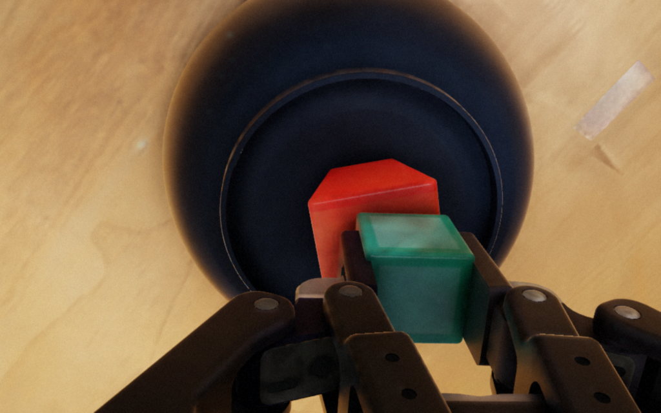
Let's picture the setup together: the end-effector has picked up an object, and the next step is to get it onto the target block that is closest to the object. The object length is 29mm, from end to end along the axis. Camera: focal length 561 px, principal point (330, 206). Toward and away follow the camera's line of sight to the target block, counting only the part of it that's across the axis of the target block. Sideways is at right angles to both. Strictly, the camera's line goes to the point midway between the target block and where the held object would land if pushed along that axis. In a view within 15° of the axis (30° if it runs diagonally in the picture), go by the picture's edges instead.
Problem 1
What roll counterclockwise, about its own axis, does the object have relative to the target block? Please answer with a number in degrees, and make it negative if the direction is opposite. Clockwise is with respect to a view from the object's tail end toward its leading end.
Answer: -12
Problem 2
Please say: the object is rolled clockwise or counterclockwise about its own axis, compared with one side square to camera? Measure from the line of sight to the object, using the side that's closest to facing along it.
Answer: clockwise
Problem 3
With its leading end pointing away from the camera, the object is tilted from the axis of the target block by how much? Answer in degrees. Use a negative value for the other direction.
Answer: +1
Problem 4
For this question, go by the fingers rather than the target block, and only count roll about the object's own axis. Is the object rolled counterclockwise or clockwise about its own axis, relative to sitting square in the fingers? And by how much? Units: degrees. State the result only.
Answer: counterclockwise, 1°
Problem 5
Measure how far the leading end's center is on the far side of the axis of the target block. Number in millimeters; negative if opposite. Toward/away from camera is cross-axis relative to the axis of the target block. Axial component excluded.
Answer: +3.1
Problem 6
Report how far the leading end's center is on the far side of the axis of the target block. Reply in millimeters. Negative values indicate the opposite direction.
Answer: +3.1
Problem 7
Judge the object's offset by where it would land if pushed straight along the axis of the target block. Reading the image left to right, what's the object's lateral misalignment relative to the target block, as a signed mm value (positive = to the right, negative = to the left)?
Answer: +4.8 mm
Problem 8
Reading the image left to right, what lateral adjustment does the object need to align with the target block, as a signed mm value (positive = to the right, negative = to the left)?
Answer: -4.8 mm
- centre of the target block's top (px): (380, 247)
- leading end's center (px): (398, 253)
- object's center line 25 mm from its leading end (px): (413, 292)
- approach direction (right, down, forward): [-0.06, -0.36, 0.93]
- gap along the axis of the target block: 2.1 mm
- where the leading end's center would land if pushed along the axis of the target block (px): (397, 250)
